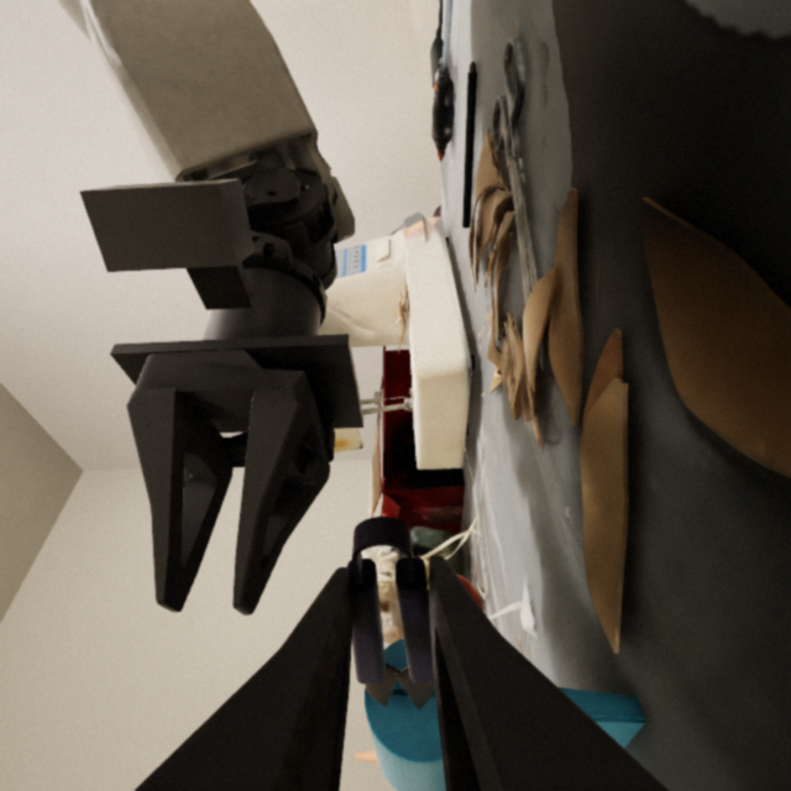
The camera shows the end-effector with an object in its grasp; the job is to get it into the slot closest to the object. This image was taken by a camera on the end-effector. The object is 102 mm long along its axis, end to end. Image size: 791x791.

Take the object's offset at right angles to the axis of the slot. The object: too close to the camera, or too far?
Too close
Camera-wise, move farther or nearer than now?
Farther
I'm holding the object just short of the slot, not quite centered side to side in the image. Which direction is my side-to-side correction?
Rightward.
